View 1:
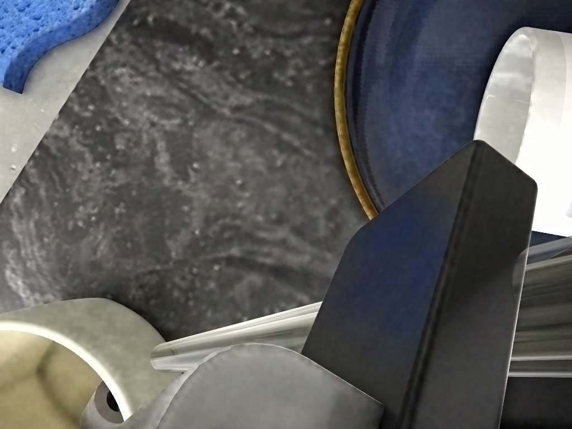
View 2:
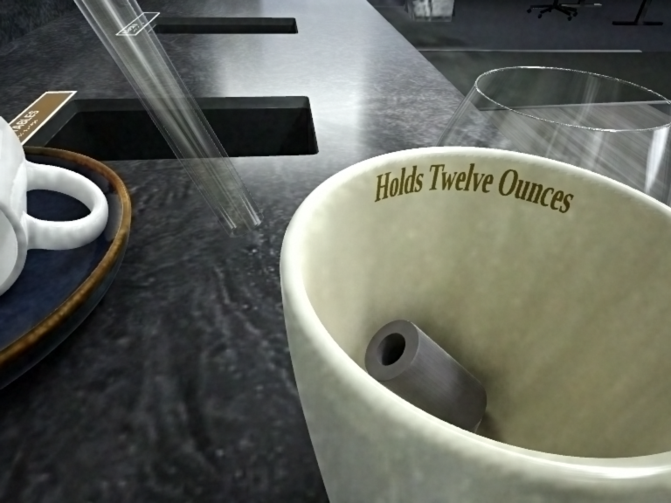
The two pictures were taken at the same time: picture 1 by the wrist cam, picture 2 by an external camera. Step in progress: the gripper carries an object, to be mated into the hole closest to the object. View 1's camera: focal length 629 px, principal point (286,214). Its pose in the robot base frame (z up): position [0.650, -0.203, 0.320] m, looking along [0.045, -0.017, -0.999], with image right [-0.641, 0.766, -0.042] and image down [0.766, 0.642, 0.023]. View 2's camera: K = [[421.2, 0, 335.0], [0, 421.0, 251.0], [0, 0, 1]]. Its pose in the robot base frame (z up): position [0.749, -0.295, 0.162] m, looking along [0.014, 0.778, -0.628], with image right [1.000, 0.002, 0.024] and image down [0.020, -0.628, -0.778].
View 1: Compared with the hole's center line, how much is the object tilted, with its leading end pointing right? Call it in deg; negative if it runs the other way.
3
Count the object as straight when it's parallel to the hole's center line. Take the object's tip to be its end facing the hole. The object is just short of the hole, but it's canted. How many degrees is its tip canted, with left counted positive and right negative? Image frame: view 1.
-3°
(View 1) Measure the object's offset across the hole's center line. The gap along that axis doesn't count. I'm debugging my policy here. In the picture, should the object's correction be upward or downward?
Upward
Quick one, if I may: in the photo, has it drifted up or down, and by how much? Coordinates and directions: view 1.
Down, 1.7 mm
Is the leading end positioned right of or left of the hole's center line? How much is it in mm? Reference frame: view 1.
Right, 4.0 mm
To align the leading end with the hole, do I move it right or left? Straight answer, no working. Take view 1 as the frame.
Left
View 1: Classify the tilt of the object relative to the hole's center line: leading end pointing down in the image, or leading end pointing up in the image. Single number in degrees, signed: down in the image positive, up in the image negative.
-18
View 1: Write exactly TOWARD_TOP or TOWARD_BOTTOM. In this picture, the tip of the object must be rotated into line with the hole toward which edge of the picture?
TOWARD_BOTTOM
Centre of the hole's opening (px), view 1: (119,398)
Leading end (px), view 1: (164,357)
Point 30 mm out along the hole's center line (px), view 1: (135,377)
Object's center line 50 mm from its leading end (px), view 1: (192,354)
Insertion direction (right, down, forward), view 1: [-0.41, 0.51, 0.76]
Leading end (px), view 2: (246,226)
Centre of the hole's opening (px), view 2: (390,348)
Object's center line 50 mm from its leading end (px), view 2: (120,24)
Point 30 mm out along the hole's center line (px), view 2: (326,298)
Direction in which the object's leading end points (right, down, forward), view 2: [0.41, 0.78, 0.47]
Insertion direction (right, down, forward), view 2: [0.66, 0.58, 0.47]
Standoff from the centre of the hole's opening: 59.6 mm
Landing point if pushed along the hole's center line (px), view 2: (387,339)
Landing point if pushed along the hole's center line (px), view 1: (128,403)
